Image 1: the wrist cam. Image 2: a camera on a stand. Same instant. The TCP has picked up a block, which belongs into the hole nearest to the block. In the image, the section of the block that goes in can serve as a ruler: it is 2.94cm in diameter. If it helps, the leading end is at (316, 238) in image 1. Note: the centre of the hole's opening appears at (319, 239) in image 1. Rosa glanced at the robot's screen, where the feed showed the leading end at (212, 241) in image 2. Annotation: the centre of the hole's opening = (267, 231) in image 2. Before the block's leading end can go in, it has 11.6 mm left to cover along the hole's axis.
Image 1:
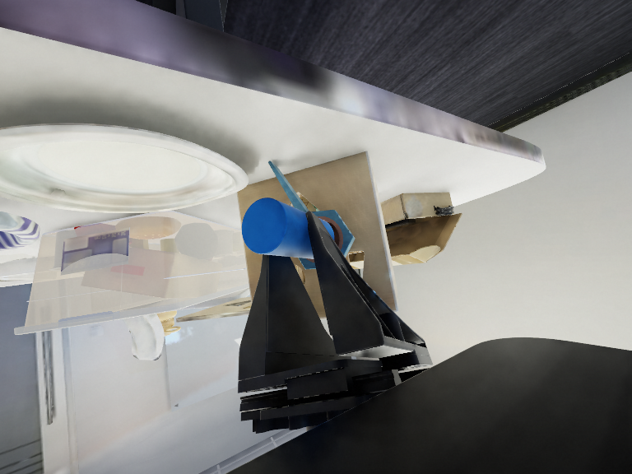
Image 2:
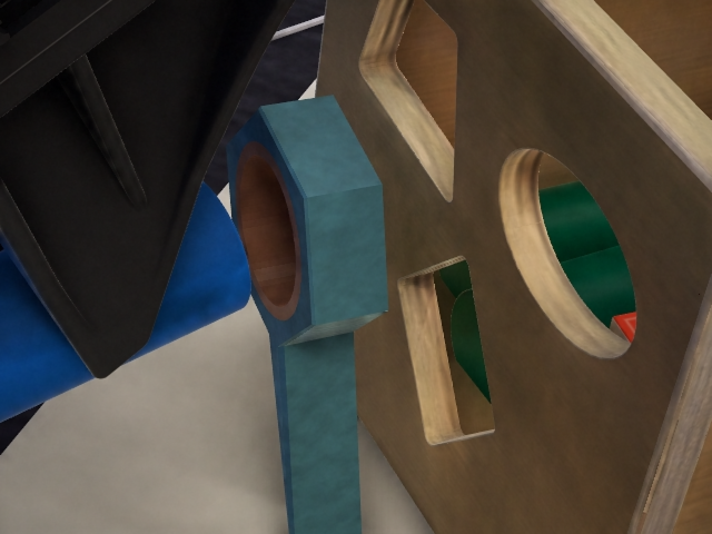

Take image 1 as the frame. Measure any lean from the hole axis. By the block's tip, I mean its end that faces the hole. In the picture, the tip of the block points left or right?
right

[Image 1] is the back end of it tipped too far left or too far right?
left

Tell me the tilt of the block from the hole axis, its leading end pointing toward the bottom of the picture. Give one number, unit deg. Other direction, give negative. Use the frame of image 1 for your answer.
4
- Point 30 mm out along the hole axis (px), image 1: (309, 237)
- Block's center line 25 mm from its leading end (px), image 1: (298, 234)
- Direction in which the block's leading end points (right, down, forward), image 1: [0.45, 0.12, 0.88]
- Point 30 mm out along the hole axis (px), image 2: (124, 257)
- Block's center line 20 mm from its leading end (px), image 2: (125, 280)
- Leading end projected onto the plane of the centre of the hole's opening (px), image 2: (267, 231)
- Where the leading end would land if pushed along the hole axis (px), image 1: (319, 239)

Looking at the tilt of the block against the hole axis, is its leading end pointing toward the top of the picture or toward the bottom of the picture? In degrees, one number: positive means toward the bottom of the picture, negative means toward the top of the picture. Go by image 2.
-13

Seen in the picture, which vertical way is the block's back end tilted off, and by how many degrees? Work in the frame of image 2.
Down, 13°
